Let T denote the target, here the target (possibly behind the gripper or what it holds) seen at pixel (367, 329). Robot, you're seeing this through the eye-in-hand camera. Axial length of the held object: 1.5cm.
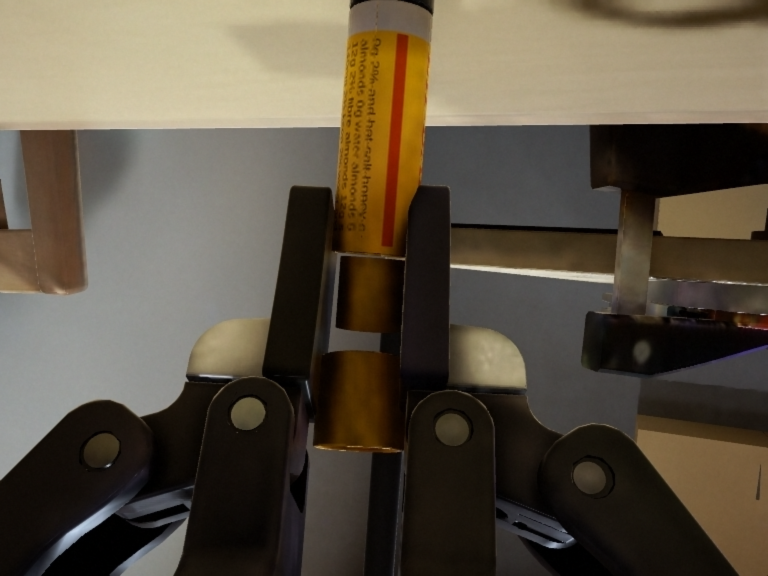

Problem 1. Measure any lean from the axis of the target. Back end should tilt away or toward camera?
away
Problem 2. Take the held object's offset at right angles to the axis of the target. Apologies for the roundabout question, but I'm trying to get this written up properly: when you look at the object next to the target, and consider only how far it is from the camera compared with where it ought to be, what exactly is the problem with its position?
It's too close to the camera
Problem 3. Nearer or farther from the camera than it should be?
nearer
